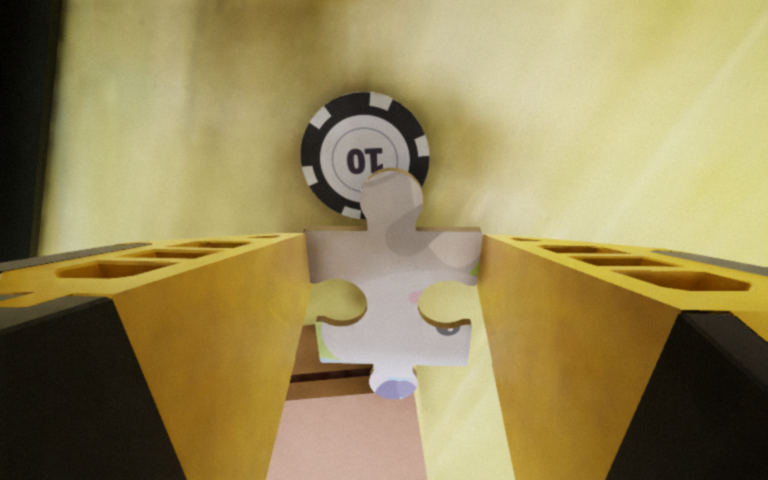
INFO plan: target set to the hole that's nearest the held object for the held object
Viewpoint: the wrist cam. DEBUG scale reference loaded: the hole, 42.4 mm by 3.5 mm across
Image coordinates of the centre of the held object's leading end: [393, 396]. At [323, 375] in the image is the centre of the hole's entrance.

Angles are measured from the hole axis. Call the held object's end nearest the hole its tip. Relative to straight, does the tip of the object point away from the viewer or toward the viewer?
away
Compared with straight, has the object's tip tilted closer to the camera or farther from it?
Farther from the camera.
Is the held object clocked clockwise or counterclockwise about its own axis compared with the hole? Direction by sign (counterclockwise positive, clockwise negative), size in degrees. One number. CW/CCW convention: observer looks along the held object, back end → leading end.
-2
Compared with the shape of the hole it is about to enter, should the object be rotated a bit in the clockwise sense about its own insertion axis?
No
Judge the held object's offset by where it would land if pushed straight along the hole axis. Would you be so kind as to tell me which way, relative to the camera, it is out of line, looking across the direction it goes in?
Toward the camera
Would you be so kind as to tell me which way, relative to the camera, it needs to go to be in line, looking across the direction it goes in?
Away from the camera
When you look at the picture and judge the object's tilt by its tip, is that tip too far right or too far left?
The tip is too far left.
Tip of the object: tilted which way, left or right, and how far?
7° to the left
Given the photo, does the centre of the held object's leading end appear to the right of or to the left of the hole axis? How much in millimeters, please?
right, 20 mm
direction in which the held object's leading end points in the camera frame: [0.02, 0.88, 0.47]
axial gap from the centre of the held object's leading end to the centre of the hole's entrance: 2 mm
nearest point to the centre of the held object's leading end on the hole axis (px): [322, 372]
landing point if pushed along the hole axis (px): [394, 400]
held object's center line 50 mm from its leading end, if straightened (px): [366, 253]
